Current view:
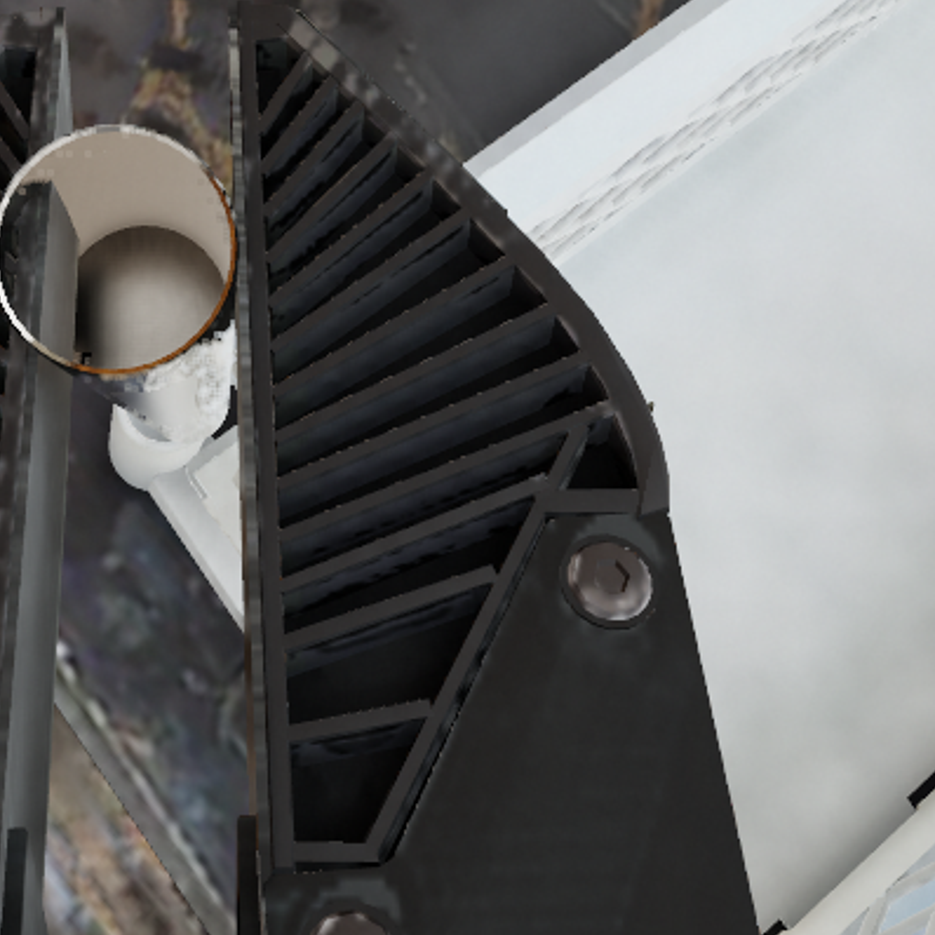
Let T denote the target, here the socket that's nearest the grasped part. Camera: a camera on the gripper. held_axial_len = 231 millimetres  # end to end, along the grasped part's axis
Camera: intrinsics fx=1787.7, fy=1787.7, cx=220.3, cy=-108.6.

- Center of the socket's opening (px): [165, 400]
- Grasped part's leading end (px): [187, 399]
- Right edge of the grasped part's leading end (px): [229, 399]
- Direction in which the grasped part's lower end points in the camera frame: [0.00, 0.31, 0.95]
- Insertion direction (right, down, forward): [-0.08, 0.45, 0.89]
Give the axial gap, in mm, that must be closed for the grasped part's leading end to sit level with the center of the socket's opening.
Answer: Unclear from nearly end-on: about 10 to 49 mm. A side view would settle it.
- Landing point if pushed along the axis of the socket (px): [178, 427]
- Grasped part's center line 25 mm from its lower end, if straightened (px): [195, 371]
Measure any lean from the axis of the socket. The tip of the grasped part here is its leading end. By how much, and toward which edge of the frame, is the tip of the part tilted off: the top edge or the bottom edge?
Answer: 8° toward the top edge
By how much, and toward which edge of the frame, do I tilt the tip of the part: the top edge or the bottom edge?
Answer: 8° toward the bottom edge
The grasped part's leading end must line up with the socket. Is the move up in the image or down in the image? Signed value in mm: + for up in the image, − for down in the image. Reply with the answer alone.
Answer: 5.3
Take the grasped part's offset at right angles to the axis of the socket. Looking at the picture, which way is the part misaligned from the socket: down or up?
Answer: Down
